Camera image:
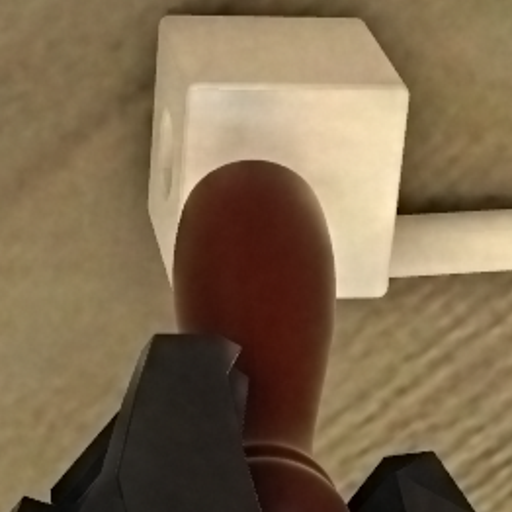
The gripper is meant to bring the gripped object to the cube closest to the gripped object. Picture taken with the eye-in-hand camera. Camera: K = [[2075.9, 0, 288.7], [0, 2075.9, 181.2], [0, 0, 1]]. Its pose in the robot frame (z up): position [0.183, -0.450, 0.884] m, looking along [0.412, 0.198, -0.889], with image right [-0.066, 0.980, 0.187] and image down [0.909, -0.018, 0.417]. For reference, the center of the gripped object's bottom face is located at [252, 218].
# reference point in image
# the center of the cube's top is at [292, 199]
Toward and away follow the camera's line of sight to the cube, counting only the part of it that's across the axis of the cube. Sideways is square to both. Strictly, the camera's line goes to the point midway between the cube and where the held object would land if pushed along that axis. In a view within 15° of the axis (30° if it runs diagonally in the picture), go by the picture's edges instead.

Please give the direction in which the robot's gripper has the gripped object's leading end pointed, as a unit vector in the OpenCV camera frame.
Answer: [-0.03, -0.48, 0.87]
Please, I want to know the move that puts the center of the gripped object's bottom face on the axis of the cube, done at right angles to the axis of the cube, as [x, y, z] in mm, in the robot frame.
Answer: [2.9, 7.4, 0.0]
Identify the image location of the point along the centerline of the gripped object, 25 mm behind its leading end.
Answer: [255, 330]
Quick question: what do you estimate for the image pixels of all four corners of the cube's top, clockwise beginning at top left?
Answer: [188, 90], [413, 91], [388, 301], [173, 304]
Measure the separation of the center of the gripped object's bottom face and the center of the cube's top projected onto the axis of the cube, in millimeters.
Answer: 11.4
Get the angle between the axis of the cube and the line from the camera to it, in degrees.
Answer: 28
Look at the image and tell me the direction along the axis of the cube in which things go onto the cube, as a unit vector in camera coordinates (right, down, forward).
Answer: [-0.19, -0.42, 0.89]
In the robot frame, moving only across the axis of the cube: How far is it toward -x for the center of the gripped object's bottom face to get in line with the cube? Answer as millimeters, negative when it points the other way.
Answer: -2.9
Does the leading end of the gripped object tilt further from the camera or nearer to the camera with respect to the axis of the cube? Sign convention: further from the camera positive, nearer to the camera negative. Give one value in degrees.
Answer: -1
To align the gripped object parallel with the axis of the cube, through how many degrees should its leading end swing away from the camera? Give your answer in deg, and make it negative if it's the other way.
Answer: +1
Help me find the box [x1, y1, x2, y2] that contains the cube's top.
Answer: [173, 90, 413, 304]
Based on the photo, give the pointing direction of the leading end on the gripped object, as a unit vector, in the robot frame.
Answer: [-0.08, 0.15, -0.99]
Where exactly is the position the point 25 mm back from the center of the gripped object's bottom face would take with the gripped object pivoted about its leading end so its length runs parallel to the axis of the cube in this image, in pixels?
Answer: [290, 315]
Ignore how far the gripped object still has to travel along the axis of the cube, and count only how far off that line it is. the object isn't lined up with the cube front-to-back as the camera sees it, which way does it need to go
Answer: back, away from the camera
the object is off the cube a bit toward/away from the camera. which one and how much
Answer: toward, 5.7 mm
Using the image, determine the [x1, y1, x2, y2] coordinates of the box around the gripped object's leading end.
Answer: [181, 155, 323, 279]
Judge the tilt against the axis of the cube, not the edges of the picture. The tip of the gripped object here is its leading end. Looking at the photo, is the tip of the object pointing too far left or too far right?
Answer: It's pointing too far right.
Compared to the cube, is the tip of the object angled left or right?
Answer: Right.
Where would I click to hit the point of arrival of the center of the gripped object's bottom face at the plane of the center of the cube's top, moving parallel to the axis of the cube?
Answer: [236, 179]
